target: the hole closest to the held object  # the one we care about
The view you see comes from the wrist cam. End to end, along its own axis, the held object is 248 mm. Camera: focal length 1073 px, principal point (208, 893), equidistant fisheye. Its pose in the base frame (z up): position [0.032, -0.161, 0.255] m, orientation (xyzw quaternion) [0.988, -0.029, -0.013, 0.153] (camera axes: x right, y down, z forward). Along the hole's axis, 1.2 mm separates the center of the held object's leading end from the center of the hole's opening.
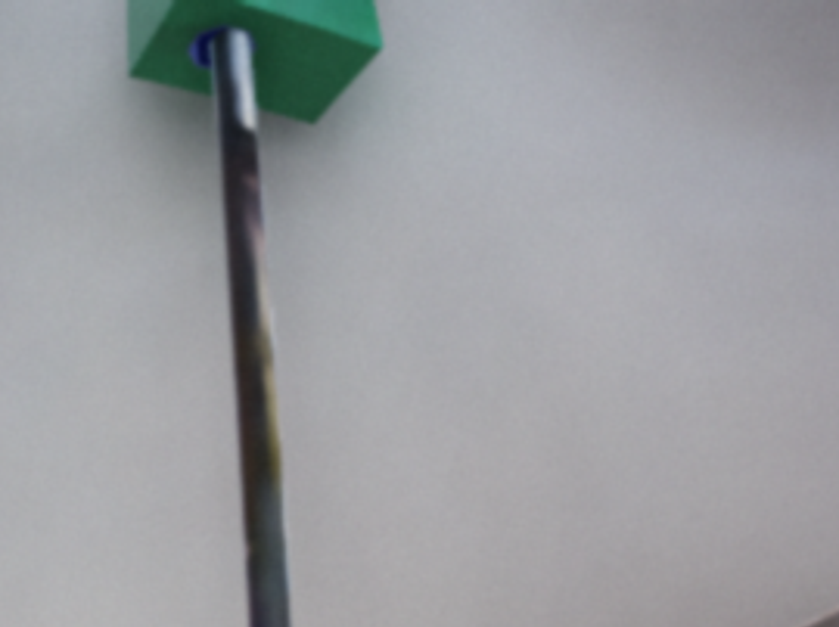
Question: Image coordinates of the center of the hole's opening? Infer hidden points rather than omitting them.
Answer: (221, 48)
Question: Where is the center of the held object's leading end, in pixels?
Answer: (229, 39)
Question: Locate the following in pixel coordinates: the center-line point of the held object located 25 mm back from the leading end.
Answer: (236, 122)
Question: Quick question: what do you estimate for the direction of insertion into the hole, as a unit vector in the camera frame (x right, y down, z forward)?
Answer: [-0.05, -1.00, 0.02]
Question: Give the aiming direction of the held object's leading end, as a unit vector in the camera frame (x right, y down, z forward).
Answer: [-0.04, -1.00, 0.00]
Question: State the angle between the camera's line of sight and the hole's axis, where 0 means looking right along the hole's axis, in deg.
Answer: 44
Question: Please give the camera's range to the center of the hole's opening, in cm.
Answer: 24.7 cm
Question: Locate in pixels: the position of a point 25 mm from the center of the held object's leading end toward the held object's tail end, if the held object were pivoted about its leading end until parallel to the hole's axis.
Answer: (237, 121)
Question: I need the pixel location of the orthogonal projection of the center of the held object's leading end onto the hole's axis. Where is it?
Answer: (222, 52)
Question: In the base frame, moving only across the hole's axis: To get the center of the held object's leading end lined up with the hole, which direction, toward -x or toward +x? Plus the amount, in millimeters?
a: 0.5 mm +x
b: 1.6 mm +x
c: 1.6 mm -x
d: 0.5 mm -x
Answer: c
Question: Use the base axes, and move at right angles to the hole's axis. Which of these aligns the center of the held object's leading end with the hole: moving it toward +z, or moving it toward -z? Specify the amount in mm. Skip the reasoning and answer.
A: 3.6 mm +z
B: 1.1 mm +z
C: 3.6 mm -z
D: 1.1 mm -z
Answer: C
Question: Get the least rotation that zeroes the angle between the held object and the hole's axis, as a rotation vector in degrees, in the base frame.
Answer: [-1, 0, 1]
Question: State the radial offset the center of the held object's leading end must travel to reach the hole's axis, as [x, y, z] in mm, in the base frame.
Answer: [-1.6, -1.2, -3.6]
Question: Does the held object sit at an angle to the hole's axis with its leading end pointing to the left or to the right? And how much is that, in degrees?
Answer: 1 deg right
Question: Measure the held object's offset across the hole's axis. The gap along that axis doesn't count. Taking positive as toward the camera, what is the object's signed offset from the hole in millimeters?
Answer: +3.8 mm
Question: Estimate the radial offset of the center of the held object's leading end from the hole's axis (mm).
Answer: 4.2
